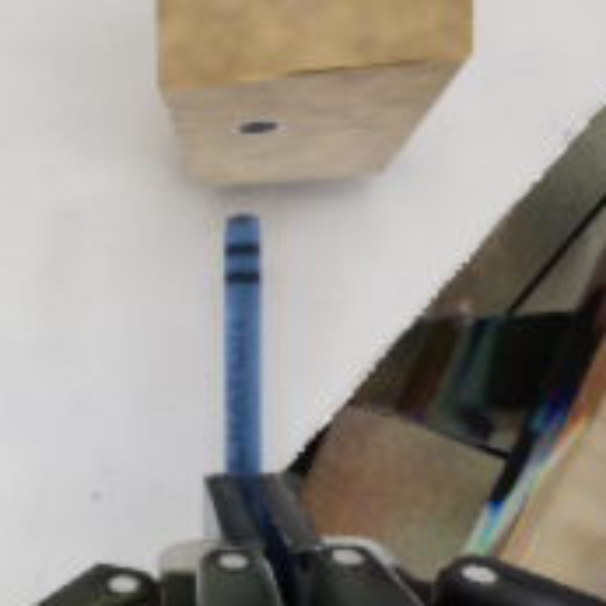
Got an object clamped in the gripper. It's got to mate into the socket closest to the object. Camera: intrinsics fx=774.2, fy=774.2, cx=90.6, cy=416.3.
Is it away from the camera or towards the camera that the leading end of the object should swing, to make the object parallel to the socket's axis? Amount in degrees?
4° towards

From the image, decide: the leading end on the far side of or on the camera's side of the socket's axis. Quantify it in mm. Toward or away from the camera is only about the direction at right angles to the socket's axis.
Unclear from this view: probably between 10.0 mm to the camera's side and 2.0 mm to the far side. I'd look again from closer, or from another side.
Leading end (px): [242, 217]
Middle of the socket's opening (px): [258, 127]
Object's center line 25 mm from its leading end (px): [242, 334]
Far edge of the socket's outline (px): [258, 133]
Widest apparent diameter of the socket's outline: 43 px
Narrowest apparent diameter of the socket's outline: 11 px
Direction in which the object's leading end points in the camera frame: [-0.01, -1.00, -0.03]
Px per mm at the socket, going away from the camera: 1.3
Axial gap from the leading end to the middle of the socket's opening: 18.5 mm
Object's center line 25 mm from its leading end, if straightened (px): [243, 334]
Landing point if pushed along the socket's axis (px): [241, 129]
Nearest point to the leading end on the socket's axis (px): [258, 216]
